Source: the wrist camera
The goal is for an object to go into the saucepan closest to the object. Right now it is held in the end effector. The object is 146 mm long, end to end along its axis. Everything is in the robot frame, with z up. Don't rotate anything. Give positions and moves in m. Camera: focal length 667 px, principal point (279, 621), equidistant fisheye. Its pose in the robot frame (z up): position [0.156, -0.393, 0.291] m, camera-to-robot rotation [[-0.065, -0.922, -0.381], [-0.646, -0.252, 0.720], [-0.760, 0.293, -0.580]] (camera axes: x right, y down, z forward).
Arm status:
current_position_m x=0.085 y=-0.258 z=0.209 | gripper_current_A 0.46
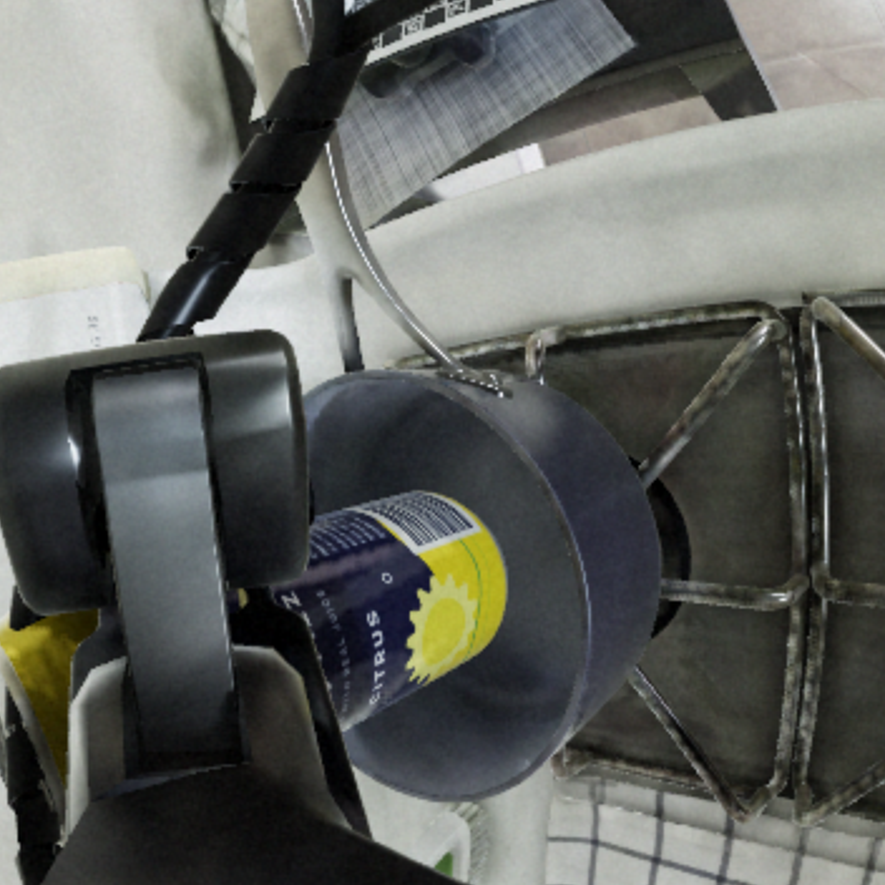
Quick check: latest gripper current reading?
0.46 A

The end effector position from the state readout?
x=0.085 y=-0.258 z=0.209
